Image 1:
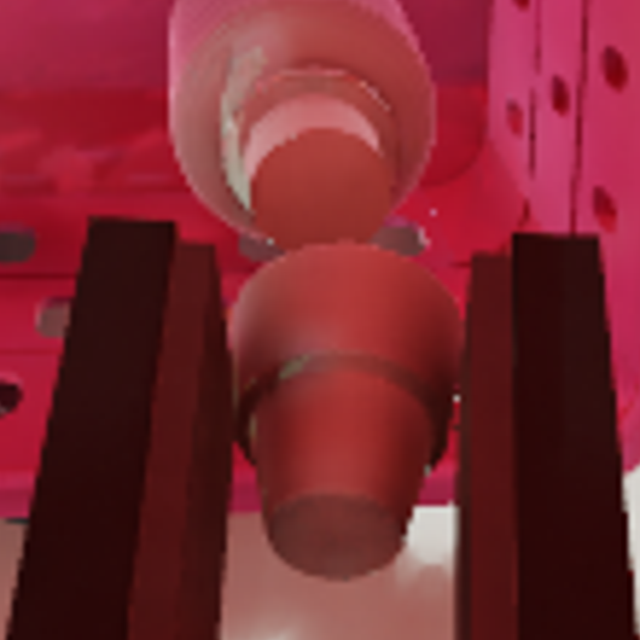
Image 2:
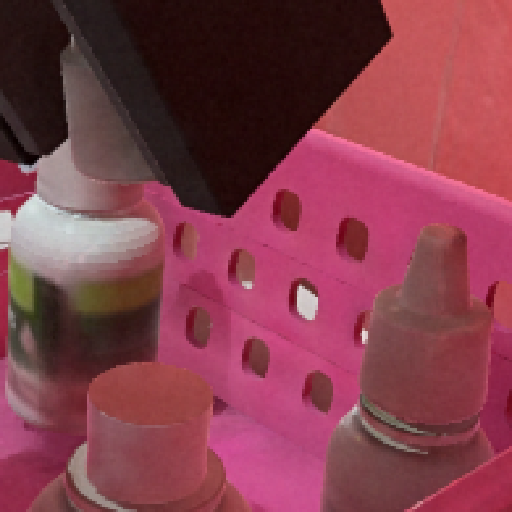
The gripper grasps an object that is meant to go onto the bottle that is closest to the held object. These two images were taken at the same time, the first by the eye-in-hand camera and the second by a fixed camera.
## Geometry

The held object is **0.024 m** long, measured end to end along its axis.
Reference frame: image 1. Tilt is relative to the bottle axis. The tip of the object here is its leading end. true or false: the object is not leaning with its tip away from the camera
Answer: true
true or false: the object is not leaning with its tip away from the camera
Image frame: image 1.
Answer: true
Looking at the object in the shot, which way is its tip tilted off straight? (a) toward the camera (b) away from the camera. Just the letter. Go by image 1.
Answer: a
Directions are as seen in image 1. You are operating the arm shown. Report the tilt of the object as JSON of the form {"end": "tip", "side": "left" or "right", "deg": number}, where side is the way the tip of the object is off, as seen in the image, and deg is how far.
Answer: {"end": "tip", "side": "right", "deg": 10}
